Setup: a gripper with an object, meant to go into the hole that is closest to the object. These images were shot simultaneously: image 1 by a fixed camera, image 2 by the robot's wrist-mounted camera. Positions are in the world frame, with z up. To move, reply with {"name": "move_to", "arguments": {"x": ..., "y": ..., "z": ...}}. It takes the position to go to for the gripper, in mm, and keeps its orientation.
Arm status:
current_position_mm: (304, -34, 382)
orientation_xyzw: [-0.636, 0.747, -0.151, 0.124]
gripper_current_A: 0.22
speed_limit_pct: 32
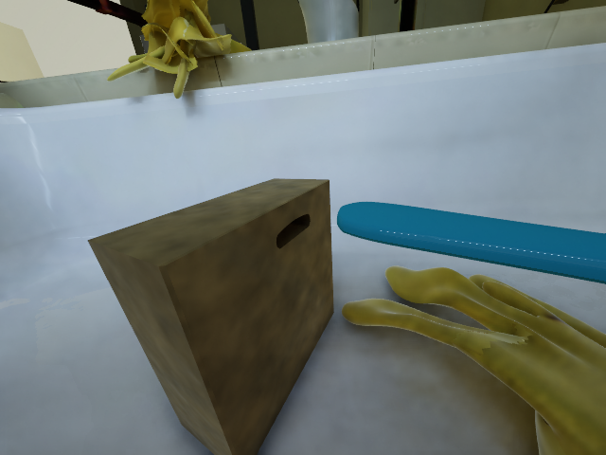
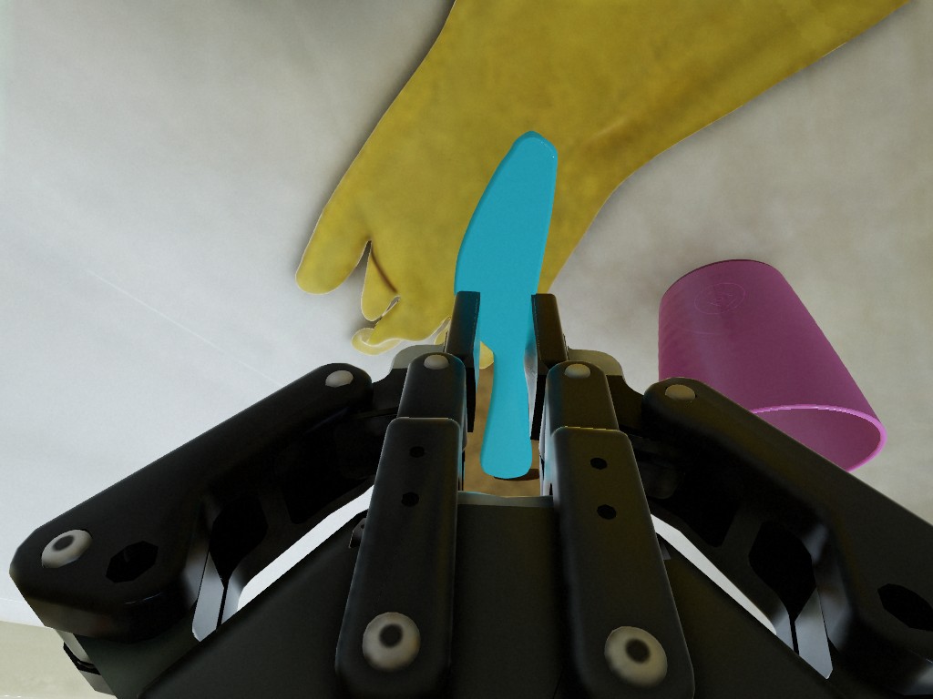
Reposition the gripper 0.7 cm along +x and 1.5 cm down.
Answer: {"name": "move_to", "arguments": {"x": 311, "y": -34, "z": 367}}
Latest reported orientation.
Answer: [-0.636, 0.747, -0.151, 0.124]
